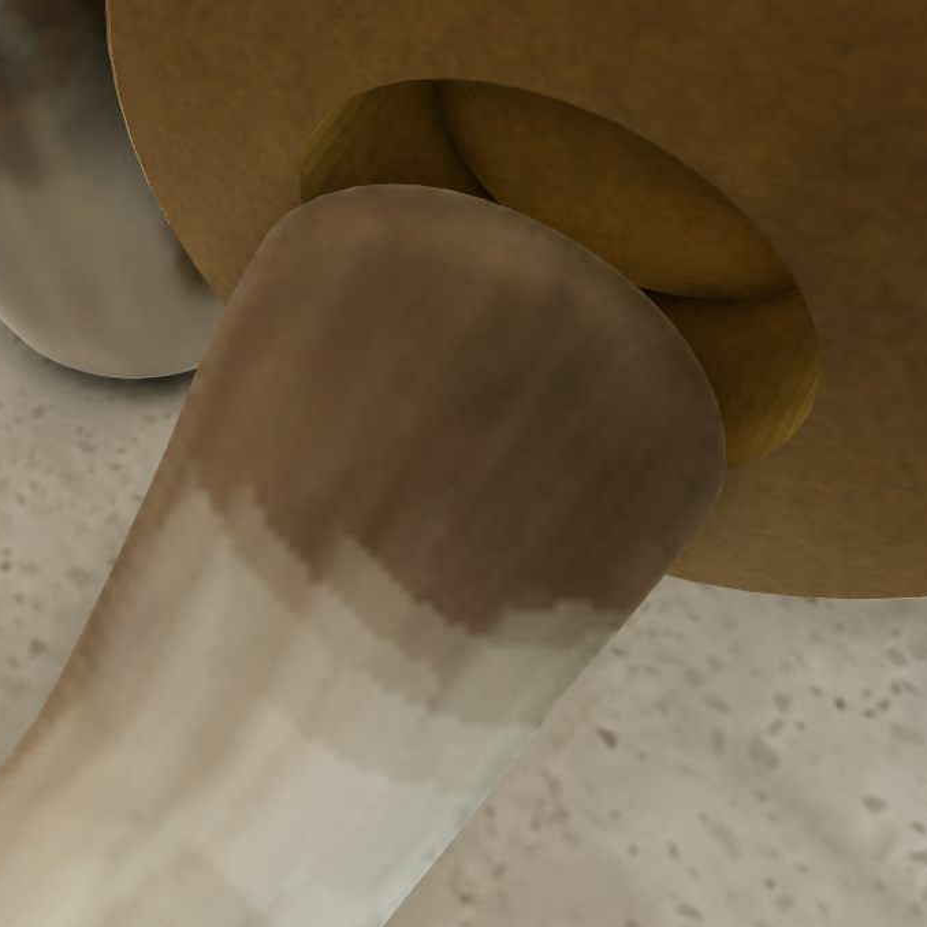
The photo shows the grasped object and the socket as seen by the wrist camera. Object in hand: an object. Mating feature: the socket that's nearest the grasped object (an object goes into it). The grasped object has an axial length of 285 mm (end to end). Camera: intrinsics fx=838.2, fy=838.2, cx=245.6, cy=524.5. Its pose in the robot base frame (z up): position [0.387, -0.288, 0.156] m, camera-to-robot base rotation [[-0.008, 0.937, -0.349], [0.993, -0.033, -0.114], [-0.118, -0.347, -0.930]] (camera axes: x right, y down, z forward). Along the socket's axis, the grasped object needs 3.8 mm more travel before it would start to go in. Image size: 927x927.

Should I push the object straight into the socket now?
No. Shift the object 1.8 mm closer to the camera. Then push it straight in.
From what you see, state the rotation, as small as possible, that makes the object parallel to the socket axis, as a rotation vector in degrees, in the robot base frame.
[0, 0, 0]
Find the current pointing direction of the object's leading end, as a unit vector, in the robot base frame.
[-0.84, 0.55, 0.01]
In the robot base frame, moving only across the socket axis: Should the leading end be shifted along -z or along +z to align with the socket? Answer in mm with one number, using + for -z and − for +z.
-1.7
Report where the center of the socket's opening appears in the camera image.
(526,308)
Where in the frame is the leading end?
(495,344)
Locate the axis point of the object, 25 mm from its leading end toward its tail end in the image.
(359,558)
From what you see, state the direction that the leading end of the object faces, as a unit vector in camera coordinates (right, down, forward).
[0.55, -0.81, 0.22]
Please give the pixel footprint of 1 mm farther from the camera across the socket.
6.5
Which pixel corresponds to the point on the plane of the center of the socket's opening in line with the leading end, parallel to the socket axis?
(514,315)
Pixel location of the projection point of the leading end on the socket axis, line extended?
(507,338)
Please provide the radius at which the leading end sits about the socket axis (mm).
2.0
